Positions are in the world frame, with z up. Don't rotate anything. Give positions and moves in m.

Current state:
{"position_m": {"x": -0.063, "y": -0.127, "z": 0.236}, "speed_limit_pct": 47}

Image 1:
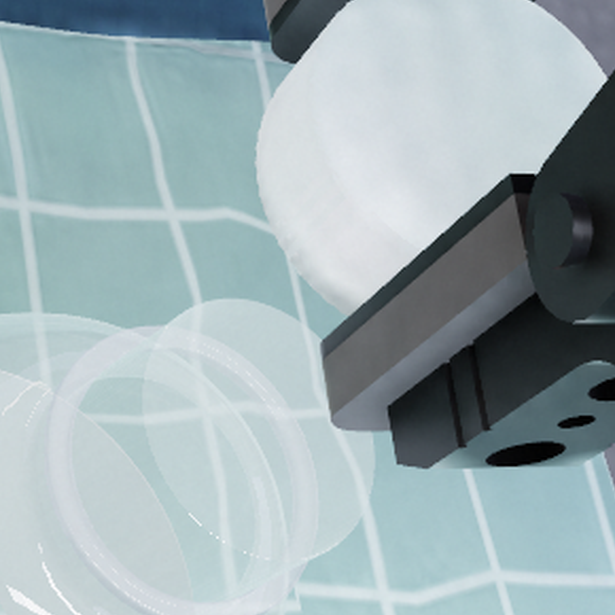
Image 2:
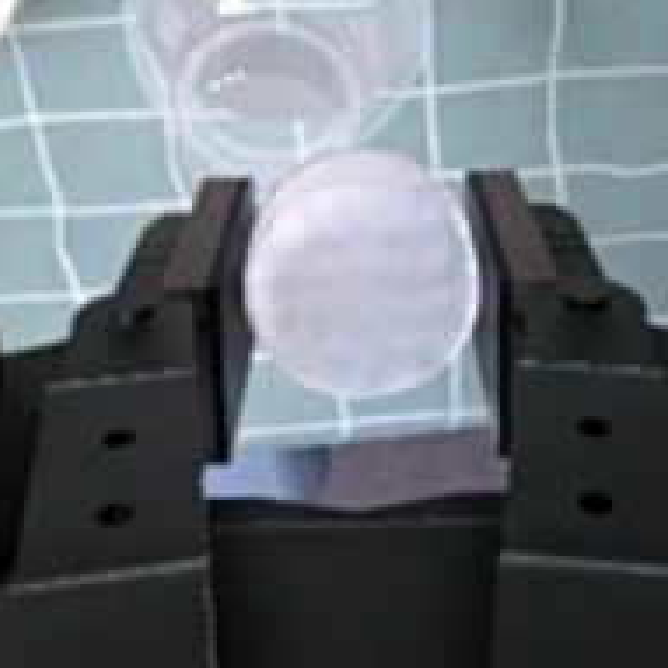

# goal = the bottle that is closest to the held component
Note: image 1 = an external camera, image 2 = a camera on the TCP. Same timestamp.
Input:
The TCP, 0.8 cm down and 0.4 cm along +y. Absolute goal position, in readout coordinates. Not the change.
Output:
{"x": -0.063, "y": -0.123, "z": 0.228}
